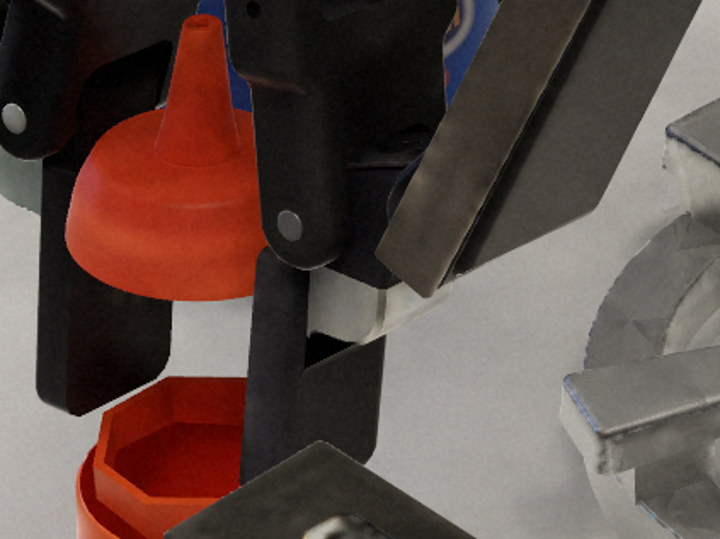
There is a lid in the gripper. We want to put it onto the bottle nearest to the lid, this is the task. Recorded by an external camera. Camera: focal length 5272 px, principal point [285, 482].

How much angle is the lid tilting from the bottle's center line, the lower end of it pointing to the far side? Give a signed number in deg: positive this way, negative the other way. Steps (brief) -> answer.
Lower end at [198, 237]
30 mm back along its center line: [191, 37]
If it were straight, that would be at [180, 53]
The difference has a component of 16.0 px to the far side
At about 4.4 px/mm, that's 16.0 / 4.4 = 3.6 mm
Its tail end leans asin(3.6 / 30) = 7° that way, so its lower end points to the near side
Final answer: -7
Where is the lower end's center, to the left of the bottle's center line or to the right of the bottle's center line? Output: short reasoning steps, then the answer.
Lower end at [198, 237], bottle at [198, 439]
Gap along the axis ≈ 30.1 mm
Pushed straight on, it lands at [214, 411]
Its miss has a component of 19.7 px right
Scale that way ≈ 7.32 px/mm
Offset = 19.7 / 7.32 = 2.7 mm
Final answer: Right
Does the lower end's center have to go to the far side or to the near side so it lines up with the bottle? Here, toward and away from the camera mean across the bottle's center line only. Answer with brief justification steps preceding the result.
Lower end at [198, 237], bottle at [198, 439]
Gap along the axis ≈ 30.1 mm
Pushed straight on, it lands at [214, 411]
Its miss has a component of 26.4 px to the far side
Scale that way ≈ 4.6 px/mm
Offset = 26.4 / 4.6 = 5.7 mm
Final answer: Near side
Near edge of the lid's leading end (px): [205, 304]
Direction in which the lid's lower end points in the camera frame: [0.02, 0.84, 0.54]
